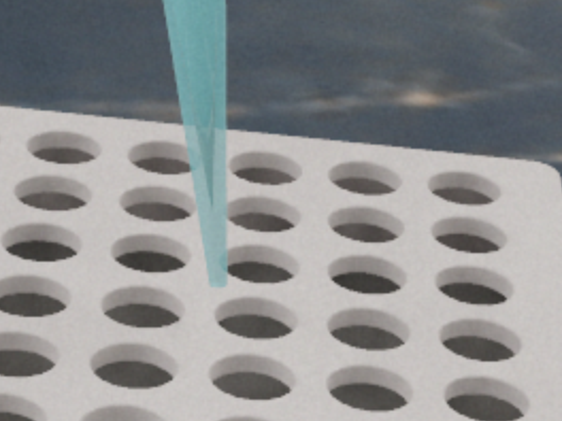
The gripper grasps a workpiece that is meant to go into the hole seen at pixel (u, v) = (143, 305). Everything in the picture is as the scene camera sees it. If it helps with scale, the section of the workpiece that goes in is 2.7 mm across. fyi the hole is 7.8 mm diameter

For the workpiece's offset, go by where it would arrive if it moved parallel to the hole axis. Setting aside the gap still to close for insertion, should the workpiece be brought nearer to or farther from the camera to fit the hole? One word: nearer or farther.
farther
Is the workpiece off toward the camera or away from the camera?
toward the camera
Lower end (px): (218, 285)
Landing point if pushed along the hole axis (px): (214, 324)
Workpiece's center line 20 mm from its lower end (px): (200, 67)
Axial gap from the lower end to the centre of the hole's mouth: 4 mm
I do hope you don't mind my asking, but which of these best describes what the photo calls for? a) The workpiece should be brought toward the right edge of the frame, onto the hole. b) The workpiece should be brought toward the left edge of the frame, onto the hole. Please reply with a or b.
b
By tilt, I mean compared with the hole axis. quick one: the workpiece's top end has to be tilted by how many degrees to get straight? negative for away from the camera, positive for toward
+9°
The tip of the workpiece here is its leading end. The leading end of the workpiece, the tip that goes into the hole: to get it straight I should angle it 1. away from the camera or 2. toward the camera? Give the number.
1
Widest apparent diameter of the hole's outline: 83 px
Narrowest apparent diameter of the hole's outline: 42 px
